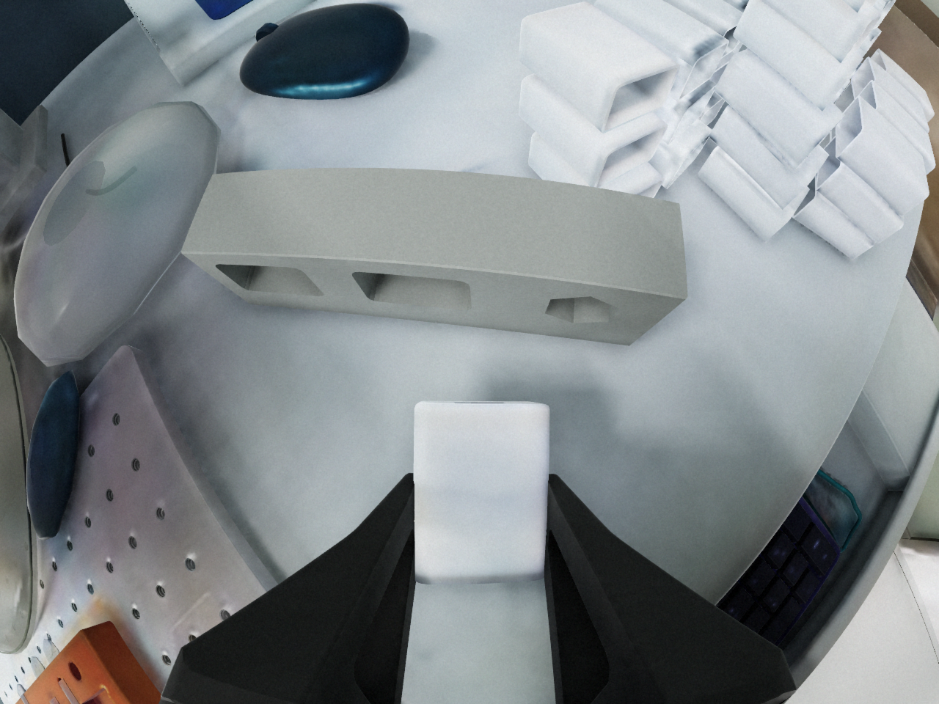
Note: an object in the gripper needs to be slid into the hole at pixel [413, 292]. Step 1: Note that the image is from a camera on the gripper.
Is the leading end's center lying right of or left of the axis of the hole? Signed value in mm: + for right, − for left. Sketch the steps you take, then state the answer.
Leading end at (479, 402), hole at (413, 292)
Gap along the axis ≈ 32.2 mm
Pushed straight in, it lands at (493, 288)
Its miss has a component of 78.5 px right
Scale that way ≈ 3.42 px/mm
Offset = 78.5 / 3.42 = 23.0 mm
Answer: 23.0

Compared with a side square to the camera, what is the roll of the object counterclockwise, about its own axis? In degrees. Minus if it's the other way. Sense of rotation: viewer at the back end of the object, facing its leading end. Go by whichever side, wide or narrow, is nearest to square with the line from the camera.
-6

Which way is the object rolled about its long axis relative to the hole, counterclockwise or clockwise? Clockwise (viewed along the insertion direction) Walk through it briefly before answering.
Across its leading end, its midline runs from (416, 402) to (541, 402)
Matched to the hole, that would run from (416, 401) to (543, 403)
So it's rolled about 7° clockwise
Answer: clockwise

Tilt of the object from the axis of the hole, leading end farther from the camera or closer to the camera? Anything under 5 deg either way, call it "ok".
closer

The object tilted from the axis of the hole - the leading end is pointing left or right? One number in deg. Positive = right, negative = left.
-7

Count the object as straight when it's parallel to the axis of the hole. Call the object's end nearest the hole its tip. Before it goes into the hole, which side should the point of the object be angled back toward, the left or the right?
It should be angled back toward the right.

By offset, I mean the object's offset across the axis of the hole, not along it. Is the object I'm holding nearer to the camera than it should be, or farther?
It's nearer than it should be.

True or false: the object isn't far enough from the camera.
True

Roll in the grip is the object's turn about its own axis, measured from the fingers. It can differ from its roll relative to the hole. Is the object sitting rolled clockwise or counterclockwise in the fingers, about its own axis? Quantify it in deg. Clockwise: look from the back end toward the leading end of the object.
clockwise, 6 deg
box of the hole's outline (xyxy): [348, 271, 471, 311]
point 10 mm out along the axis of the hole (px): (408, 322)
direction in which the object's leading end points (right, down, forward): [0.01, -1.00, 0.08]
